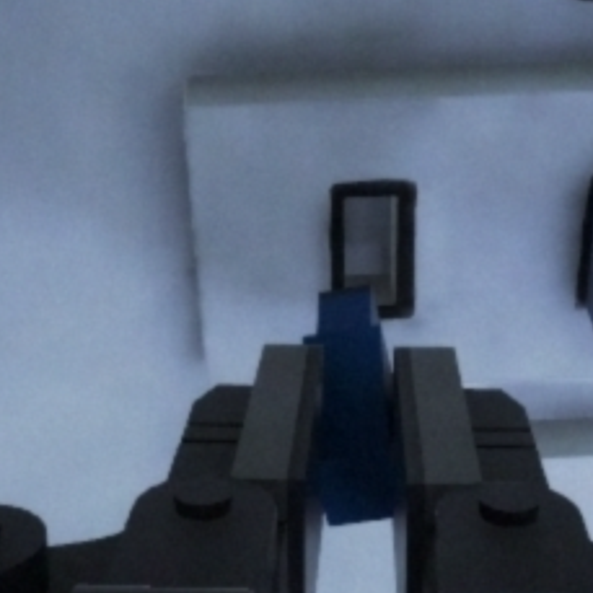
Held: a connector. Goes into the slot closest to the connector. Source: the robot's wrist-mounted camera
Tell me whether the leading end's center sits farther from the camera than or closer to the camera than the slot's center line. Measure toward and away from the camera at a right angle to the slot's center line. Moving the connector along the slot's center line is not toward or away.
Closer
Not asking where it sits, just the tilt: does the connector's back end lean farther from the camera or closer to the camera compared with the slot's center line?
Closer
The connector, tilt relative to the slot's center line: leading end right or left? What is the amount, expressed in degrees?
Right, 4 degrees
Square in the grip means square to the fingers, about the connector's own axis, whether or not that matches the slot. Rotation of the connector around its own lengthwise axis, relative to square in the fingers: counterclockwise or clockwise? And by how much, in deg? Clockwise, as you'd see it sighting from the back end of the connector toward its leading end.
Counterclockwise, 12 degrees
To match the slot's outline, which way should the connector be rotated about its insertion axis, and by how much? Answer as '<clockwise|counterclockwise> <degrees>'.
clockwise 11
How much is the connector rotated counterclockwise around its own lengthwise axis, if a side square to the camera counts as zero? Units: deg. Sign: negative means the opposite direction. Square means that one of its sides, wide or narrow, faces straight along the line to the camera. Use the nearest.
12
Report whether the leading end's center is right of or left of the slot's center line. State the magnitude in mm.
Left, 3.0 mm
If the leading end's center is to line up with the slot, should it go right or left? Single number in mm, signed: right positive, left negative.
3.0
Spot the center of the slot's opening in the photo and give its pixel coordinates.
(370, 254)
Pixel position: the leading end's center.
(359, 346)
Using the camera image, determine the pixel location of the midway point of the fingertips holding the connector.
(357, 449)
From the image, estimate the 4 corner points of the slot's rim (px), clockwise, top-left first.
(343, 197), (398, 195), (396, 308), (344, 310)
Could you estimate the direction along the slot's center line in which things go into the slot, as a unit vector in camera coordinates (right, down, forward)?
[-0.03, -0.57, 0.82]
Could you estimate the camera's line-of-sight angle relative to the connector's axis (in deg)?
38 degrees
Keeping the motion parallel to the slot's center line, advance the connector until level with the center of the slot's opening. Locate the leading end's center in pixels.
(347, 238)
